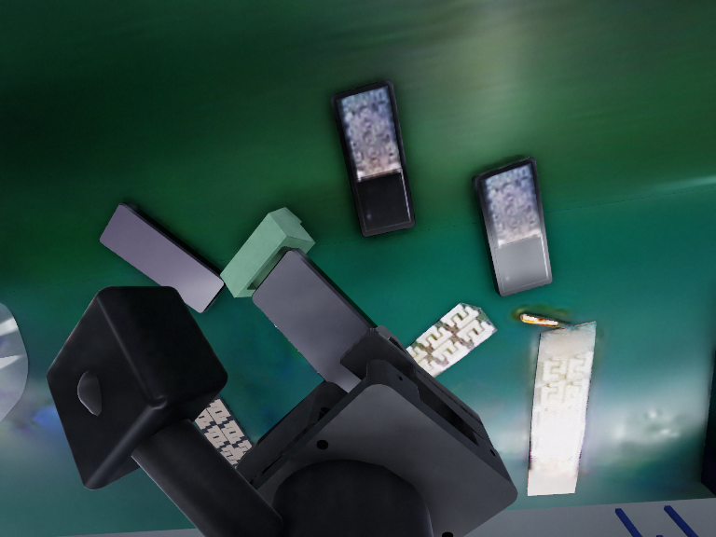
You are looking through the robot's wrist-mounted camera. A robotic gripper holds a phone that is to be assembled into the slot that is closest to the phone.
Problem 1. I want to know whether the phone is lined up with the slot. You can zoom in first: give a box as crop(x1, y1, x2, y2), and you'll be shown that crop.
crop(130, 110, 420, 400)
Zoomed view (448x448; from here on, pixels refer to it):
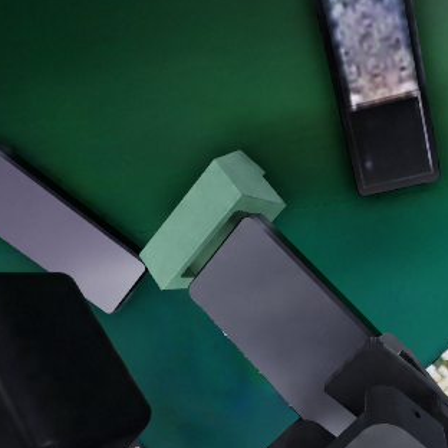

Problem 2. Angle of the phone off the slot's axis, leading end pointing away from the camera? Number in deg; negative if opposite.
-6.9

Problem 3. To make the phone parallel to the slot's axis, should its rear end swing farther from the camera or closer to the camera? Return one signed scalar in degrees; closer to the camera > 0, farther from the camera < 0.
6.9

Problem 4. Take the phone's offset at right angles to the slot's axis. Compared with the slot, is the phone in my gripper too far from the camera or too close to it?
It's too close to the camera.

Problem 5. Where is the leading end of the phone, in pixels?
(220, 250)

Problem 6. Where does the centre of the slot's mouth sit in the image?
(214, 245)

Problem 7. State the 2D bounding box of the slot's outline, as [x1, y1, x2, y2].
[178, 209, 251, 277]

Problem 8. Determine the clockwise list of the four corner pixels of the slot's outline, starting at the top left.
(236, 209), (251, 212), (195, 277), (178, 277)

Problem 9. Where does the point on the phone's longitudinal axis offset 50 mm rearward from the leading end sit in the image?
(291, 324)

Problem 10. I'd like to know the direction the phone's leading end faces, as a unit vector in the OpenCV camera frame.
[-0.71, -0.69, 0.17]

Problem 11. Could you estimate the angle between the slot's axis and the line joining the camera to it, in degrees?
60.9 degrees

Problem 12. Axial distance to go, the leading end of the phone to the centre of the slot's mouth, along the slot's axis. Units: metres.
0.0208 m

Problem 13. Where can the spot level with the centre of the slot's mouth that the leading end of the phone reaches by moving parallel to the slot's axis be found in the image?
(198, 219)

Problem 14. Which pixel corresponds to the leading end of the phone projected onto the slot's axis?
(234, 272)

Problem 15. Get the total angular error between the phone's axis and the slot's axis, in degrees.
9.9 degrees
